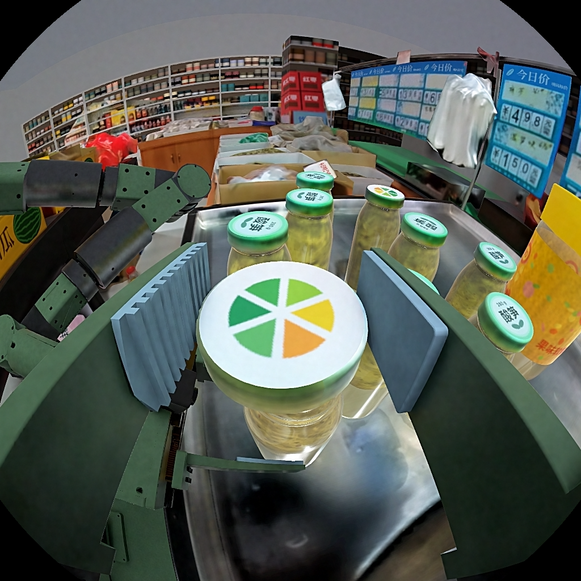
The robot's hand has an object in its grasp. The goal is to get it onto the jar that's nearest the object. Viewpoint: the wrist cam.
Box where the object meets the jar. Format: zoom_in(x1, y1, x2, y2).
zoom_in(180, 250, 420, 490)
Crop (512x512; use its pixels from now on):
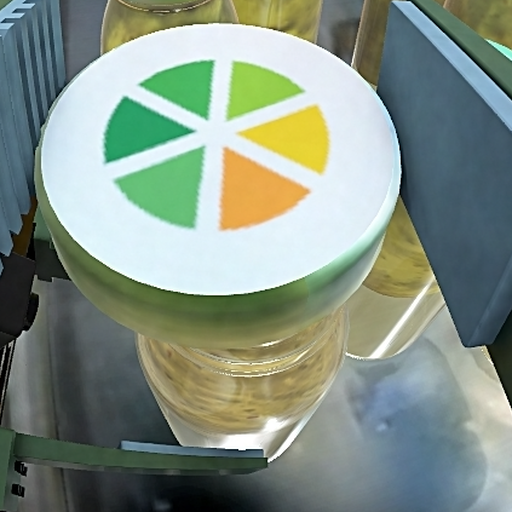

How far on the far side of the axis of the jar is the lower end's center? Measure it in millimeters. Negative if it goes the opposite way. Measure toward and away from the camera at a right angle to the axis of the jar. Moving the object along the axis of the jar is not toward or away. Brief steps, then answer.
Lower end at (217, 187), jar at (248, 251)
Gap along the axis ≈ 34.1 mm
Pushed straight on, it lands at (218, 284)
Its miss has a component of 33.8 px to the near side
Scale that way ≈ 4.16 px/mm
Offset = 33.8 / 4.16 = 8.1 mm
Answer: -8.1
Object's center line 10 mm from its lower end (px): (217, 144)
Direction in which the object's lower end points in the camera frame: [-0.01, 0.73, 0.68]
